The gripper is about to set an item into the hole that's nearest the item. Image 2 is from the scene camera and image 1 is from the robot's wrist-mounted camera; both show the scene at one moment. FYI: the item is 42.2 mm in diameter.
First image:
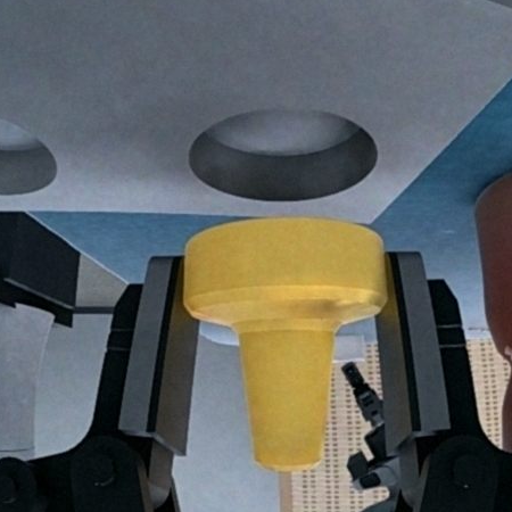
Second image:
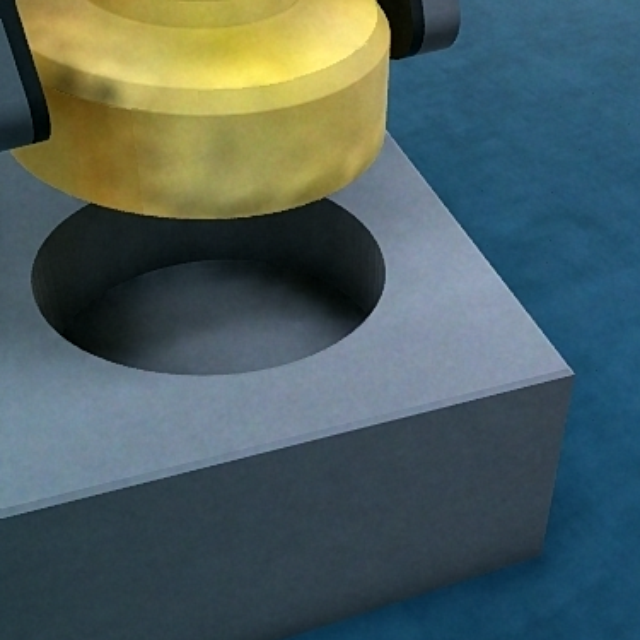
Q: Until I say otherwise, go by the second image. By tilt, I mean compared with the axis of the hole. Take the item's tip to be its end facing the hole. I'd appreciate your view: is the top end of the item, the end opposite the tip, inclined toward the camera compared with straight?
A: Yes

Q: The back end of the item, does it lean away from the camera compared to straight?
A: No
